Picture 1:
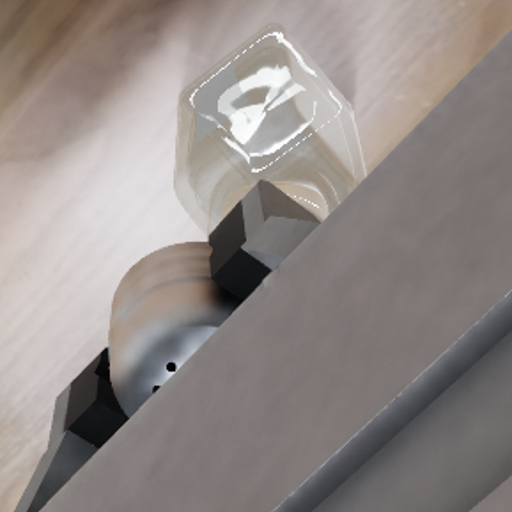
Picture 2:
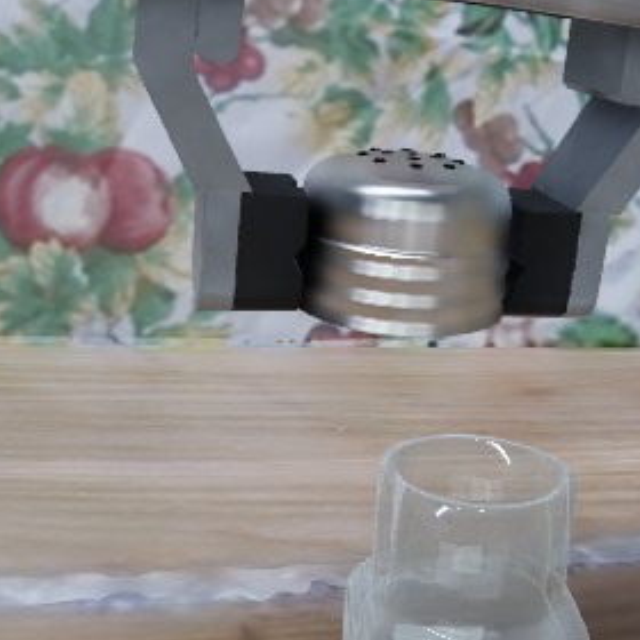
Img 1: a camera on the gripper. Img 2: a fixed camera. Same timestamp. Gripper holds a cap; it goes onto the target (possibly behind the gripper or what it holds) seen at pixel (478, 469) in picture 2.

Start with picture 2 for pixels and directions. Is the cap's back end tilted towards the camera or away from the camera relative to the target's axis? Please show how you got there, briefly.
If it were straight, the cap would be seen about 78° from end-on
It's seen about 73° from end-on
Its back end leans 78 - 73 = 5° towards the camera, so its leading end points away from the camera
=> Towards
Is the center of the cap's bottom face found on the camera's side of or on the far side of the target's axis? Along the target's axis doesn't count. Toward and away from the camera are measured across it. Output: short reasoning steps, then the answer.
Picture 2: leading end at [396, 300], target at [478, 469]
Picture 1: leading end at [195, 315], target at [277, 253]
Let g be the gap along the axis, d the offset away from picture 2's camera, and s the offset to the right in picture 2
s ≈ -14.5 mm
In picture 2 it looks 24.1 mm out along the axis: 0.93 g + 0.37 d + 0.02 s = 24.1
In picture 1 it looks 10.5 mm out along the axis: 0.48 g - 0.79 d - 0.38 s = 10.5
Solving: g = 23.1 mm, d = 7.7 mm
=> Far side
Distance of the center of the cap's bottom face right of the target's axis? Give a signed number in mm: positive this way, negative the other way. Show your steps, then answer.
Leading end at [396, 300], target at [478, 469]
Gap along the axis ≈ 23.1 mm
Pushed straight on, it lands at [386, 443]
Its miss has a component of 94.1 px left
Scale that way ≈ 6.48 px/mm
Offset = 94.1 / 6.48 = 14.5 mm
=> -14.5
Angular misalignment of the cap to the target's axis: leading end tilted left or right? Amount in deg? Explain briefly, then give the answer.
Leading end at [396, 300]
20 mm back along its center line: [409, 170]
If it were straight, that would be at [407, 168]
The difference has a component of 3.0 px right
At about 6.78 px/mm, that's 3.0 / 6.78 = 0.4 mm
Its back end leans asin(0.4 / 20) = 1° that way, so its leading end points left
=> 1° left
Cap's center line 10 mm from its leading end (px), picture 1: [197, 348]
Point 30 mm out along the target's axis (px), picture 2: [497, 273]
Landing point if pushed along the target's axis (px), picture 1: [200, 255]
